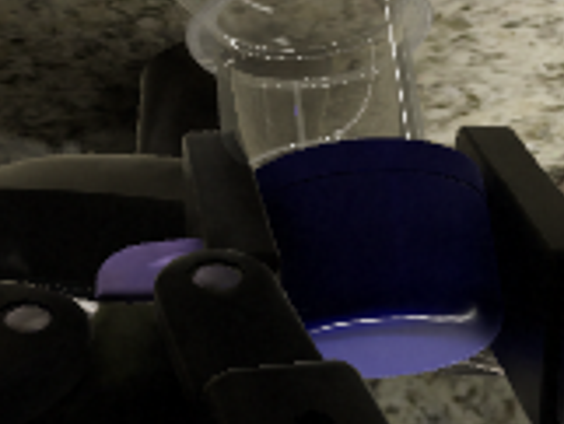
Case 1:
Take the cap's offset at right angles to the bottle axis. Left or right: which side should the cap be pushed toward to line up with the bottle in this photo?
left

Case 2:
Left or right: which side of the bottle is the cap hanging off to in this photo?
right

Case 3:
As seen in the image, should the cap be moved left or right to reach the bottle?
Left
